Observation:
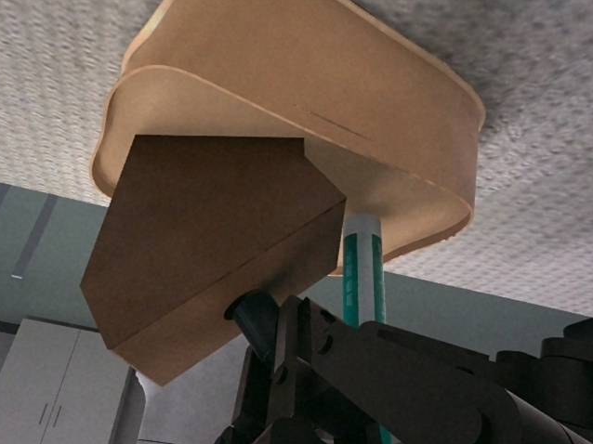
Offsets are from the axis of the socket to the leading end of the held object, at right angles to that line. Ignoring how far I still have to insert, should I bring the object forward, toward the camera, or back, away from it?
I should bring it forward.
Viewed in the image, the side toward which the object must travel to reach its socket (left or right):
Left
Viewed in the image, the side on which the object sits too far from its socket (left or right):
Right
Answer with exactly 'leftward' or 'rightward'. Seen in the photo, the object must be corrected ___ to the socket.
leftward
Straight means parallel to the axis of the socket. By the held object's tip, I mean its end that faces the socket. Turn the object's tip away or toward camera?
toward
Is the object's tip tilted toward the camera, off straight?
No.
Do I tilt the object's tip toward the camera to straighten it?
Yes.
